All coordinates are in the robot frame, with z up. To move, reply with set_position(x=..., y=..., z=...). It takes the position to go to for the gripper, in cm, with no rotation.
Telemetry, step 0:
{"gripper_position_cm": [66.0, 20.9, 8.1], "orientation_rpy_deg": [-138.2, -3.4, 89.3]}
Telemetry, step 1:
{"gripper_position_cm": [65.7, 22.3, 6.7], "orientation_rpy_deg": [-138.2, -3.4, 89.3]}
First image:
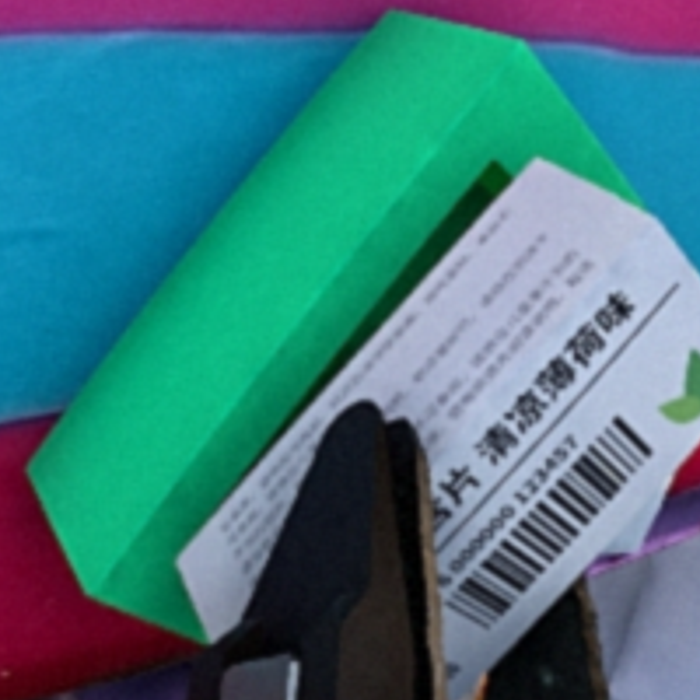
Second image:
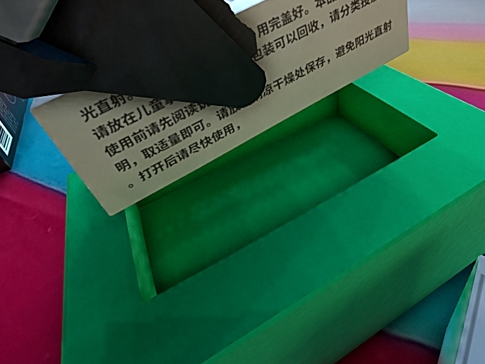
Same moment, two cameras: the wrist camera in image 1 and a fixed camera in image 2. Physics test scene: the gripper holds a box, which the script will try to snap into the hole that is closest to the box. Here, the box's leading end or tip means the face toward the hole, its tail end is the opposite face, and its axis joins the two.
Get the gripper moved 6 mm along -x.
set_position(x=65.1, y=22.3, z=6.7)
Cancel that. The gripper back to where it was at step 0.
set_position(x=66.0, y=20.9, z=8.1)
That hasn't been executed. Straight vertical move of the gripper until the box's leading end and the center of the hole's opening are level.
set_position(x=65.7, y=22.3, z=5.2)
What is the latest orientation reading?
[-138.2, -3.4, 89.3]
